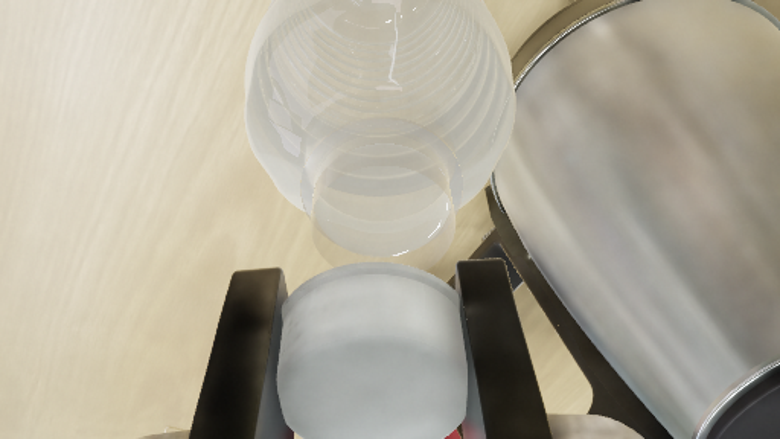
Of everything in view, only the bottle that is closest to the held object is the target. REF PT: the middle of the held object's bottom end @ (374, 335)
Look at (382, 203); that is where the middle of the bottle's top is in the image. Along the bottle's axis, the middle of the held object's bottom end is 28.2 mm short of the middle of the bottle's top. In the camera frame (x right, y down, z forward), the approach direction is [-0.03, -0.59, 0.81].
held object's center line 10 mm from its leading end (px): (374, 390)
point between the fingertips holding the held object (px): (373, 306)
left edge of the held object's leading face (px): (276, 337)
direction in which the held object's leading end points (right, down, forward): [-0.03, -0.60, 0.80]
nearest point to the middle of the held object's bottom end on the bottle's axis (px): (385, 314)
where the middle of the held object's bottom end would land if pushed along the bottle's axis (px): (373, 223)

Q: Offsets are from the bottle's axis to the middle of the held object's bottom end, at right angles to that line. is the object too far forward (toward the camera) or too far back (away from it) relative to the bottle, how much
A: too far back, 4 mm

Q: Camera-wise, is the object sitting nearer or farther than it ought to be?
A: farther

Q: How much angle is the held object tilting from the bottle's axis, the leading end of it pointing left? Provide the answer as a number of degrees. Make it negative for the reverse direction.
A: 0
